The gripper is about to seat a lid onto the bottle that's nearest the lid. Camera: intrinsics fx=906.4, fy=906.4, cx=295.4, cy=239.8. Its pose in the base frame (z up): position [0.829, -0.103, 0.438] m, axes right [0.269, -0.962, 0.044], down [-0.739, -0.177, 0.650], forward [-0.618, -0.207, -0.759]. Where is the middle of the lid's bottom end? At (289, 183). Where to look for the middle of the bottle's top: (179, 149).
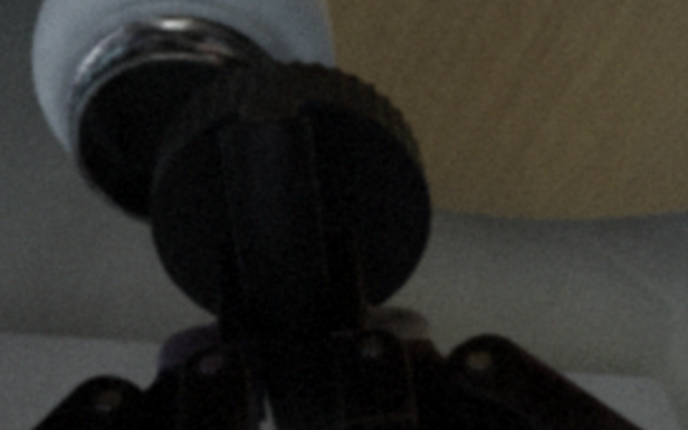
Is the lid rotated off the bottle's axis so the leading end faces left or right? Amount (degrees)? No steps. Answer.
1° right
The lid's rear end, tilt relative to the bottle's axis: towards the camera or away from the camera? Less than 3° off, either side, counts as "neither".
towards
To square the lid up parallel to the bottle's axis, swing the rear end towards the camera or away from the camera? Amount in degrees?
6° away
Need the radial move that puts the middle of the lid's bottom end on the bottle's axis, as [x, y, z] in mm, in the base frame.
[-6.9, 28.4, 0.0]
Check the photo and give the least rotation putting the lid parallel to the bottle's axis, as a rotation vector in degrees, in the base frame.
[2, -5, 0]
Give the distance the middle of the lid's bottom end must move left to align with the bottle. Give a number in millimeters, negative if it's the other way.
29.2
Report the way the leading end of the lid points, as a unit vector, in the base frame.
[-0.09, -0.04, -0.99]
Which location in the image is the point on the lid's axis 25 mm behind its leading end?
(292, 238)
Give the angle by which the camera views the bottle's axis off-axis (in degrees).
35
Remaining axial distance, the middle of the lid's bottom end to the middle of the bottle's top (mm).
15.0 mm
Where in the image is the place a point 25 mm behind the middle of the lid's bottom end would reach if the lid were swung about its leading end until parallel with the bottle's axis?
(293, 246)
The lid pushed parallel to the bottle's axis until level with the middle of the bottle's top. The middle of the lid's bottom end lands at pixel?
(287, 149)
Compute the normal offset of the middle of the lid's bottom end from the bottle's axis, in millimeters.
29.2
